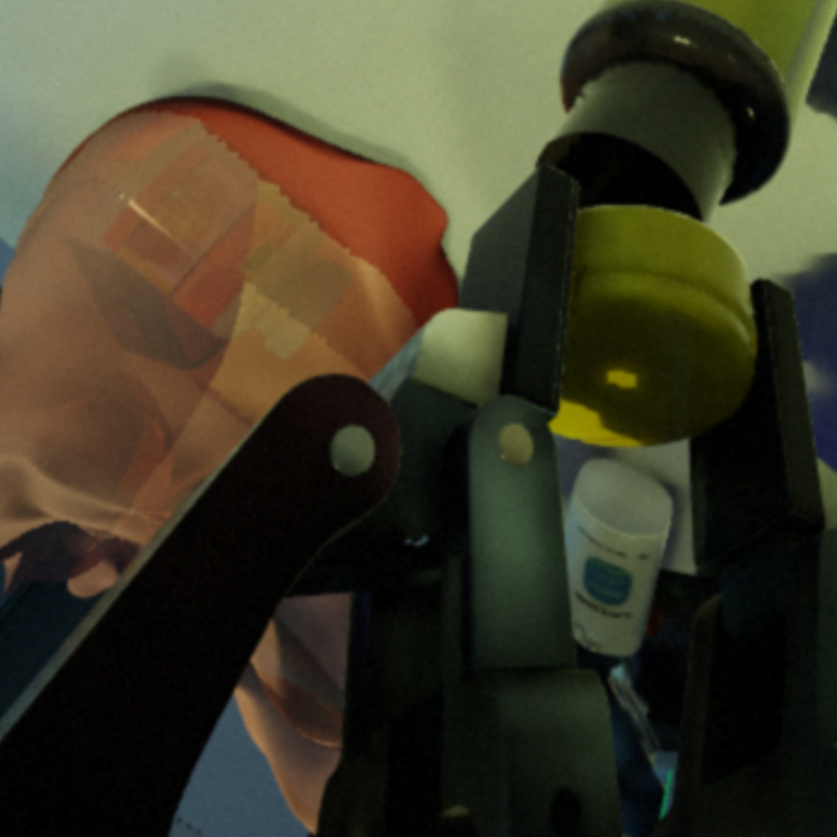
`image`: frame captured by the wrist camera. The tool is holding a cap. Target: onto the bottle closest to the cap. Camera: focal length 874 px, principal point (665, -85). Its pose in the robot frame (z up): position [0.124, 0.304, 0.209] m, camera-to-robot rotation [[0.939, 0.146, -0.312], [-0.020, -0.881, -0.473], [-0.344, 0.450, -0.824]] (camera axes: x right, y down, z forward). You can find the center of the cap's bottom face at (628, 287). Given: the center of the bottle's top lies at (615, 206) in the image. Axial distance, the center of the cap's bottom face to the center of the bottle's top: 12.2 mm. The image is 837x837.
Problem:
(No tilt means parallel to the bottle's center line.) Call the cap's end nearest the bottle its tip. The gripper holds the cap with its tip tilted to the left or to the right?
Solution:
The tip is tilted to the left.

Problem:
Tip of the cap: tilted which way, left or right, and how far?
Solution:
19° to the left

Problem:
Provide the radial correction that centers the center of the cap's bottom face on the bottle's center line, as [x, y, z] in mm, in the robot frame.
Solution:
[-7.3, 3.9, 0.0]

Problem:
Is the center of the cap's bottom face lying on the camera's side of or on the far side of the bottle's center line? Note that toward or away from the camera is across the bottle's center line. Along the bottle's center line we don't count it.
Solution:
Far side

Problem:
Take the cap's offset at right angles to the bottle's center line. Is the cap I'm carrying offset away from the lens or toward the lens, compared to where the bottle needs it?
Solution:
It's offset away from the lens.

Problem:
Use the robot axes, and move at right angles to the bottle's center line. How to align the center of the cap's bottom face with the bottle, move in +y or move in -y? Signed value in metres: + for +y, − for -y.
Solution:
+0.004

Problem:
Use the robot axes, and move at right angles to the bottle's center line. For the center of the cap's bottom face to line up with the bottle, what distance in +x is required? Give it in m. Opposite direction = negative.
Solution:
-0.007

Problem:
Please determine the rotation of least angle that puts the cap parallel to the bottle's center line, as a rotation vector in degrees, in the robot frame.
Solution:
[-3, -19, 0]

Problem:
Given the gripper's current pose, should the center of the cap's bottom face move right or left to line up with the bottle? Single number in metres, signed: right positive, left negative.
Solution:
-0.008

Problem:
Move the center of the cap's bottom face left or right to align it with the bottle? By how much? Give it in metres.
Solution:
Left, 0.008 m

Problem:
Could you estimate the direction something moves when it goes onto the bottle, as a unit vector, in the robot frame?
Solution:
[0.00, 0.00, -1.00]

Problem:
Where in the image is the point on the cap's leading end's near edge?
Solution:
(666, 209)

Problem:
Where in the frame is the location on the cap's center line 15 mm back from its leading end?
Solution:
(623, 374)

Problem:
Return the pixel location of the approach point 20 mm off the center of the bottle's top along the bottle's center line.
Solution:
(567, 296)

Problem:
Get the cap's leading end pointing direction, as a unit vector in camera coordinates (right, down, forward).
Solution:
[0.02, -0.52, 0.86]

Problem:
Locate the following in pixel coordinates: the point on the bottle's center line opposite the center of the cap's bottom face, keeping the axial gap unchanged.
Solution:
(587, 259)
